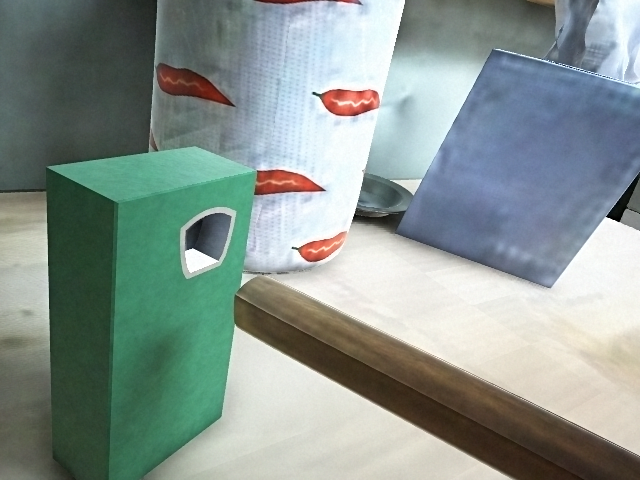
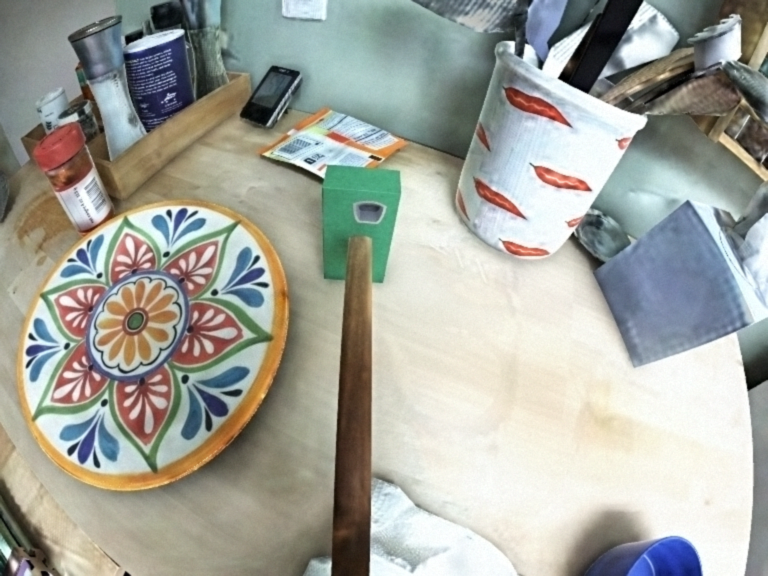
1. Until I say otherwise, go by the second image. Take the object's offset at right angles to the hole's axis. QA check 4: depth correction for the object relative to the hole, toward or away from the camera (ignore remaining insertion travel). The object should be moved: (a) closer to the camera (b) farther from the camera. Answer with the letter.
a

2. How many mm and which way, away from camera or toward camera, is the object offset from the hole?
7.4 mm away from the camera.

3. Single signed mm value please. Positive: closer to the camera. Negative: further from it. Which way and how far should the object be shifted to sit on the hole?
7.4

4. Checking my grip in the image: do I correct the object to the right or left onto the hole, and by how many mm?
Right, 4.7 mm
